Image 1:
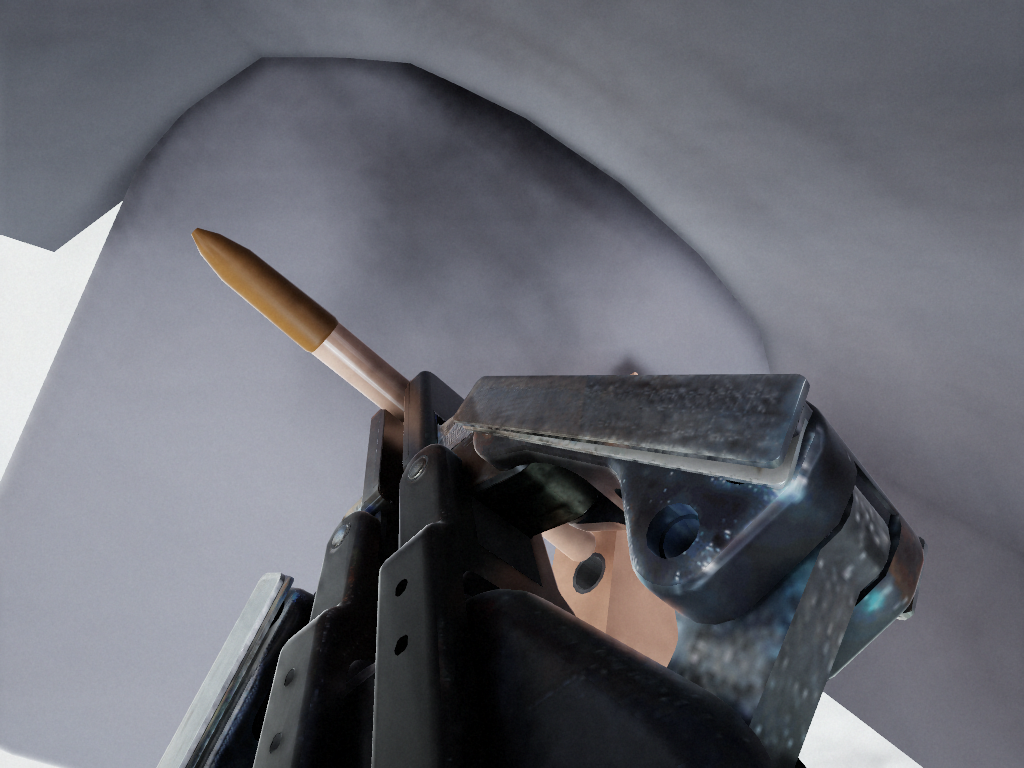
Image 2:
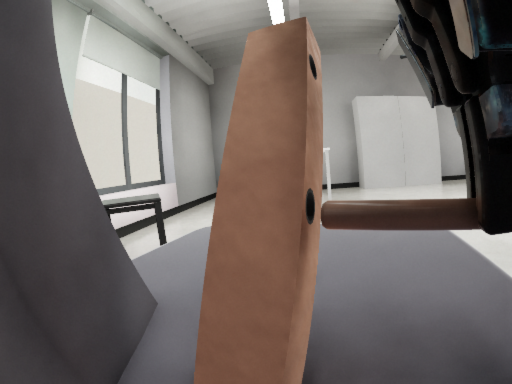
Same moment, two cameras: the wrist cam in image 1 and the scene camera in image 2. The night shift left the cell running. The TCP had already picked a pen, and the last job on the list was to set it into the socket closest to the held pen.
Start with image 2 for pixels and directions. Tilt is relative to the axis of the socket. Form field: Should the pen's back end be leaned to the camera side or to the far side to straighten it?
The back end should be leaned 2.7° to the far side.
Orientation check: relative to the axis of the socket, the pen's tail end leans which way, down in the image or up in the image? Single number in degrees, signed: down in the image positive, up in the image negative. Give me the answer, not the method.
0.9
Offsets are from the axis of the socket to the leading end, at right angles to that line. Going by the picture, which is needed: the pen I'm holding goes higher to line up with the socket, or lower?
higher
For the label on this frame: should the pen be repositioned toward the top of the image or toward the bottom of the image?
Top
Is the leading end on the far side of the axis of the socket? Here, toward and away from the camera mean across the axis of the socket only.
no
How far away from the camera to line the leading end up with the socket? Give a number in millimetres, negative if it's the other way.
4.0
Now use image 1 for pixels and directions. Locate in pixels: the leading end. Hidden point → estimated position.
[585, 548]
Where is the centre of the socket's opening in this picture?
[588, 572]
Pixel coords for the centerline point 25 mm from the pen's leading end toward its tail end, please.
[526, 500]
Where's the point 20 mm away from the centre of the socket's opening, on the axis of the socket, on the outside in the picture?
[540, 538]
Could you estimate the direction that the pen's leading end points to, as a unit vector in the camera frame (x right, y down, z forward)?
[0.69, 0.63, 0.36]
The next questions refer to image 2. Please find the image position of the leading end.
[323, 214]
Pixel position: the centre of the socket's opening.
[310, 206]
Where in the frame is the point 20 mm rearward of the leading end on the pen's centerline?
[384, 215]
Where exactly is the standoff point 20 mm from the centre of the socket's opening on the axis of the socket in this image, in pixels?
[367, 205]
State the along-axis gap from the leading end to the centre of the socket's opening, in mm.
5.7
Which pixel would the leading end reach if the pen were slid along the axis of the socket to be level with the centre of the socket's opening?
[307, 214]
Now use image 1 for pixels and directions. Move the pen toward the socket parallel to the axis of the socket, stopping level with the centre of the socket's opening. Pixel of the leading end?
[598, 558]
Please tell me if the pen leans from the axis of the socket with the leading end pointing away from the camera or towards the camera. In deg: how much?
0.9 degrees away
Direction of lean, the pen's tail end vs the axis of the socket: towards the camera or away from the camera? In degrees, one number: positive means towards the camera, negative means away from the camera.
0.9
